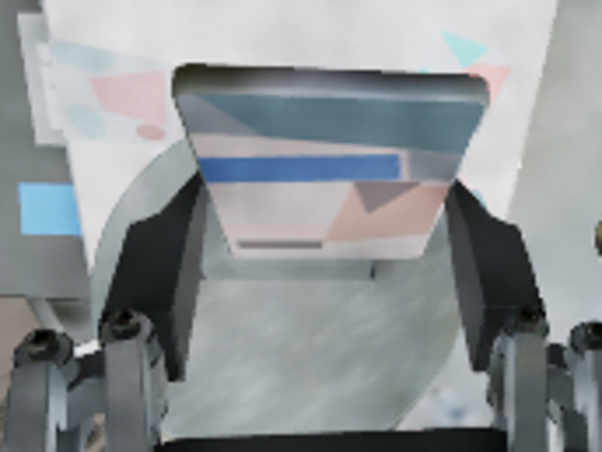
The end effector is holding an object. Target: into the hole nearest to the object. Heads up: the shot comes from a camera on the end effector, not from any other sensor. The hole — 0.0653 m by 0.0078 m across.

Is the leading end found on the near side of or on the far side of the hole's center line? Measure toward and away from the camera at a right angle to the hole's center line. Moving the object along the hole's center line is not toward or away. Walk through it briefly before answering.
Leading end at [327, 250], hole at [286, 269]
Gap along the axis ≈ 23.0 mm
Pushed straight in, it lands at [327, 270]
Its miss has a component of 6.1 px to the near side
Scale that way ≈ 2.59 px/mm
Offset = 6.1 / 2.59 = 2.4 mm
Answer: near side
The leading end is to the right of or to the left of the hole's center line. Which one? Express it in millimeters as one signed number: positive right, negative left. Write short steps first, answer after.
Leading end at [327, 250], hole at [286, 269]
Gap along the axis ≈ 23.0 mm
Pushed straight in, it lands at [327, 270]
Its miss has a component of 41.1 px right
Scale that way ≈ 2.76 px/mm
Offset = 41.1 / 2.76 = 14.9 mm
Answer: 14.9
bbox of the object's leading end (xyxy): [233, 240, 418, 259]
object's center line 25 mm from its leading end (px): [329, 224]
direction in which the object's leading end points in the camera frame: [-0.15, 0.36, 0.92]
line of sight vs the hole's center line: 18°
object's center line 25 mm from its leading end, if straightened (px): [327, 222]
